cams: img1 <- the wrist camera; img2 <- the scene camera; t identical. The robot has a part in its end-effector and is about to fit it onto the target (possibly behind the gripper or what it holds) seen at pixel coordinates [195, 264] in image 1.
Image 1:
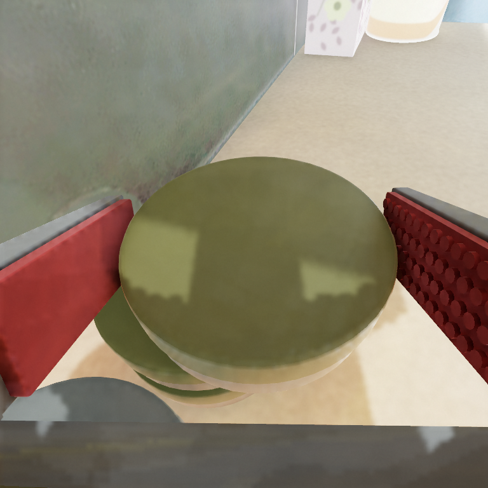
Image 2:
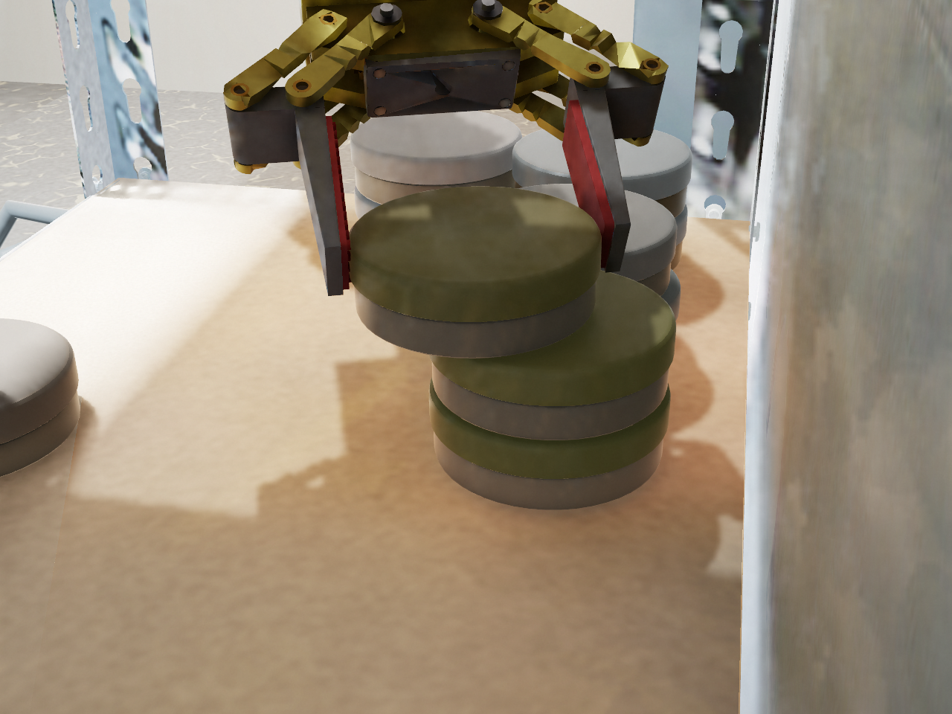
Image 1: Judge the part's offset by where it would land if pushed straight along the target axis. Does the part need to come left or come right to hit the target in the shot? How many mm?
Left, 20.7 mm
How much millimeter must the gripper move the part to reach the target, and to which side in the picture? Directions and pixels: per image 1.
20.7 mm to the left
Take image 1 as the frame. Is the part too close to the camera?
Yes.
